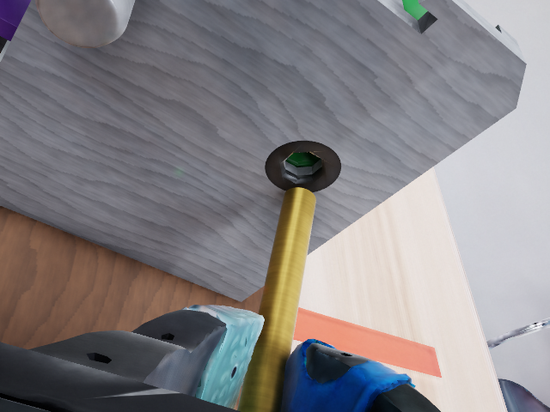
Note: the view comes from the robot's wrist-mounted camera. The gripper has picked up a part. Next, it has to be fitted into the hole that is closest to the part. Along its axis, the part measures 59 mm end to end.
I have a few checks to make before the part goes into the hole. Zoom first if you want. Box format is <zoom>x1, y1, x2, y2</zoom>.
<zoom>170, 120, 400, 350</zoom>
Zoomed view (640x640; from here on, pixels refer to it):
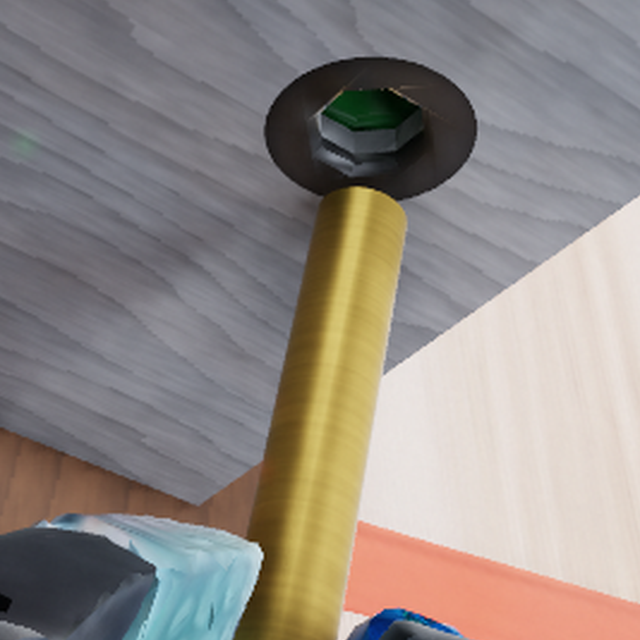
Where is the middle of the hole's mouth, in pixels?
x=371, y=132
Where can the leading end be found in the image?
x=362, y=213
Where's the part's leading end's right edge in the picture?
x=408, y=218
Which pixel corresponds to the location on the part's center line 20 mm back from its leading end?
x=327, y=397
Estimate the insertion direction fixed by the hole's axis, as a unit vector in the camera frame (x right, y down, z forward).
[0.04, -0.76, 0.65]
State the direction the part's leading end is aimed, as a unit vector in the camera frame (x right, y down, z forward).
[0.17, -0.74, 0.65]
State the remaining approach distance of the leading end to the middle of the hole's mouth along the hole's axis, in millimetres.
2.2 mm
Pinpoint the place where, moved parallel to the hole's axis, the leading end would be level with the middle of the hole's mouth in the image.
x=362, y=195
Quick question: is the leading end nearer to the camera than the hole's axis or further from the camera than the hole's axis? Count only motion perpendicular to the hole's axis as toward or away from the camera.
Further
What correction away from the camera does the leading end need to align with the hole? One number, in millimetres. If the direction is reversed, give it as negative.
-7.9
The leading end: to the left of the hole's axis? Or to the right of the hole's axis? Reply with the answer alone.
Left
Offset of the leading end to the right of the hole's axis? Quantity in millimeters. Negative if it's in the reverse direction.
-0.7
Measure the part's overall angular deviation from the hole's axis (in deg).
8
